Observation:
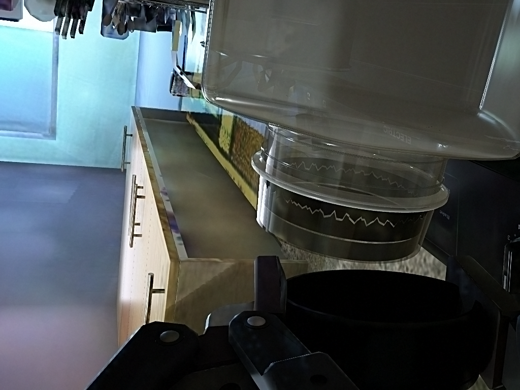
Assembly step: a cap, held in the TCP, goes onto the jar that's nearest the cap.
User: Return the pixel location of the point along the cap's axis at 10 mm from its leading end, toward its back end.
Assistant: (374, 327)

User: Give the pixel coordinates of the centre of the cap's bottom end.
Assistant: (375, 291)

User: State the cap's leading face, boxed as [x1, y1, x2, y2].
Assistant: [275, 269, 482, 323]

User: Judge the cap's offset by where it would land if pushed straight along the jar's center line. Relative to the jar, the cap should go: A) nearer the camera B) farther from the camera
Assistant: B

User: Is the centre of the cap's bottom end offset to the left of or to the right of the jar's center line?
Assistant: Right

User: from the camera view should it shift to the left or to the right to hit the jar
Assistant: to the left

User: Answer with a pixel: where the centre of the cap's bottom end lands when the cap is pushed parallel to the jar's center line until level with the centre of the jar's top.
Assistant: (384, 253)

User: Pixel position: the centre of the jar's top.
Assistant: (337, 226)

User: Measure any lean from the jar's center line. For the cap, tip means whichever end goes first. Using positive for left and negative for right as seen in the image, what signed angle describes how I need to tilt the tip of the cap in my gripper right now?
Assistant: -11°

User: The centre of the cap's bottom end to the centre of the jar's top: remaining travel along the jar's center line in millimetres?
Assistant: 11 mm

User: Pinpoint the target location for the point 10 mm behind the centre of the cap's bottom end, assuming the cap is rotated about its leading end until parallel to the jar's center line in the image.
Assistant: (367, 323)

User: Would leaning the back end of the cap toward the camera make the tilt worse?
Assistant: Yes

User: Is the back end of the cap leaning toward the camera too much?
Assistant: Yes
